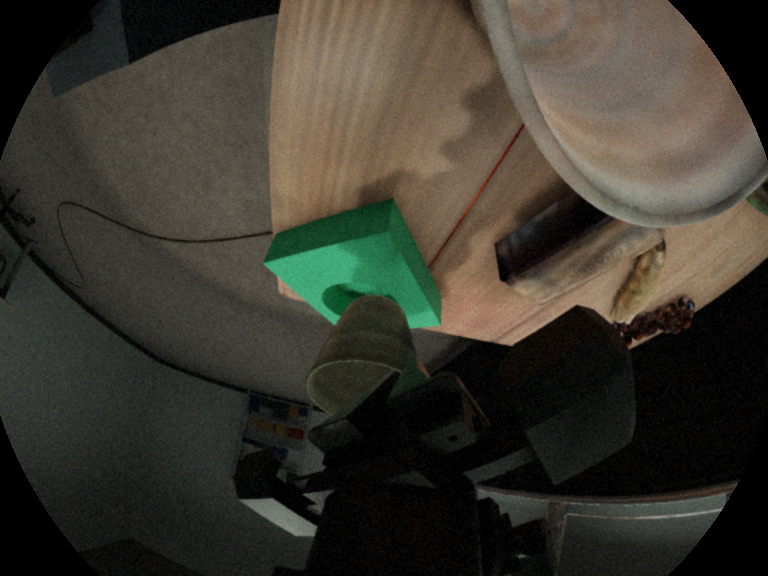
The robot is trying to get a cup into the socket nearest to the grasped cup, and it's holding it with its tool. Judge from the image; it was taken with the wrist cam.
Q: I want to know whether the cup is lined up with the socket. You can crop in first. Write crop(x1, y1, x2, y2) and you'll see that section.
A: crop(280, 230, 490, 440)
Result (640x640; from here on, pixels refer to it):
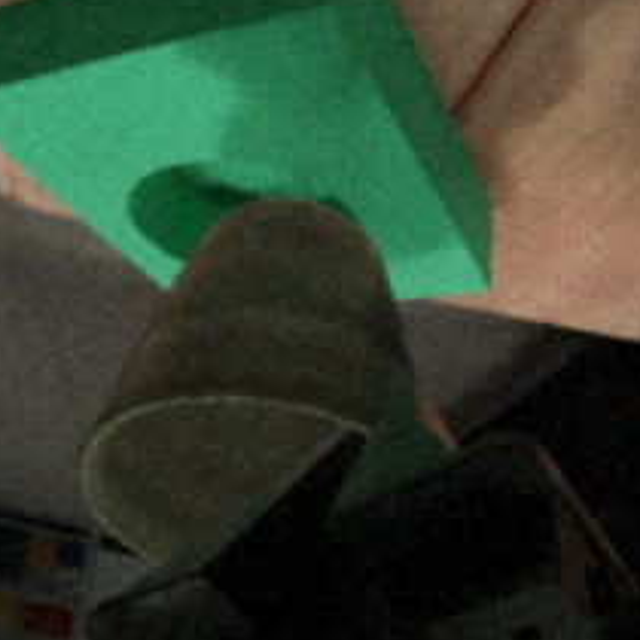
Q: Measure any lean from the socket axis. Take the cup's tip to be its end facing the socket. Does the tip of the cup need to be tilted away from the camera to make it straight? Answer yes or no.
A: no
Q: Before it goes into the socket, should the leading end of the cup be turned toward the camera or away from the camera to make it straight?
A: toward
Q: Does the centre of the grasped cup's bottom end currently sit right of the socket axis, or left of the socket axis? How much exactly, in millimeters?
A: Right, 15.4 mm
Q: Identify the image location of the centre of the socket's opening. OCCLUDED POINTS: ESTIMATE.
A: (243, 228)
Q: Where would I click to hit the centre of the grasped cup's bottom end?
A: (290, 269)
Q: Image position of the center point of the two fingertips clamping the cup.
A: (400, 406)
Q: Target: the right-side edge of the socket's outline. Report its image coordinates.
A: (360, 247)
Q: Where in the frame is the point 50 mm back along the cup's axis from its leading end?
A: (270, 402)
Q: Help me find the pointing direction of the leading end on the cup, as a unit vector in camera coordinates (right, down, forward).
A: [0.07, -0.57, 0.82]
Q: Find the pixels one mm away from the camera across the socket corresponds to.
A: 1.6
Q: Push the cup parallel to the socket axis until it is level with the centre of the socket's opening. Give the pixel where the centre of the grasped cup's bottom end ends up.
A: (295, 236)
